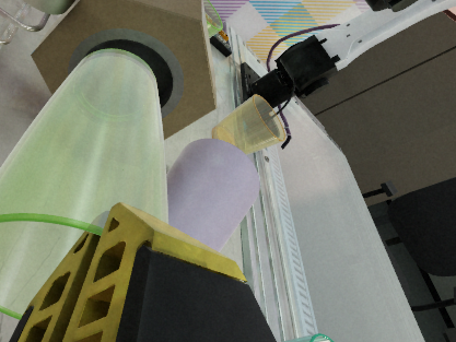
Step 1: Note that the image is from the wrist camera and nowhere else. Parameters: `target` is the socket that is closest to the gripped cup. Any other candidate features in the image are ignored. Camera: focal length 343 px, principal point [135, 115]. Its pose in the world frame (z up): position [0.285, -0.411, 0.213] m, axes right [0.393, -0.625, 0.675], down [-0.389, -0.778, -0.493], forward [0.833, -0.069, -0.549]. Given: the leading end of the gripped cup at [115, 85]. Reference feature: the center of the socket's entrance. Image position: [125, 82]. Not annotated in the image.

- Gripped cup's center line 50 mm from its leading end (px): [102, 132]
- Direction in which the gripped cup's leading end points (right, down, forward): [0.11, -0.61, 0.79]
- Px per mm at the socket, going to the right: 1.4
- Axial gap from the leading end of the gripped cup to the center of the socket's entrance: 1.8 mm
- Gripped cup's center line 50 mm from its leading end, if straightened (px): [99, 135]
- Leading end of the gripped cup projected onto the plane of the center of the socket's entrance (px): [115, 84]
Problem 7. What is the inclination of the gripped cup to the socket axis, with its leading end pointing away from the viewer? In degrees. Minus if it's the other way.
3.5
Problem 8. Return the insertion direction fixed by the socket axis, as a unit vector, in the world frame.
[0.93, 0.37, 0.00]
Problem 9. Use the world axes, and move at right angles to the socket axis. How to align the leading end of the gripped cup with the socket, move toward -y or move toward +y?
-y
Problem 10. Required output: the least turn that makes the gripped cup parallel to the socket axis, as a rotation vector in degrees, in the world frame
[1, -3, 1]
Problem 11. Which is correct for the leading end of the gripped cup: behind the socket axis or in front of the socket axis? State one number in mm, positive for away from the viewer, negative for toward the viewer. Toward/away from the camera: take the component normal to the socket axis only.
3.9
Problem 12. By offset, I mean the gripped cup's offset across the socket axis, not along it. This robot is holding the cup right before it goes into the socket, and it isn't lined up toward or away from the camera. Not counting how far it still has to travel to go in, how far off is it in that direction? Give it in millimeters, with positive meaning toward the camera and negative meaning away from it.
-3.9 mm
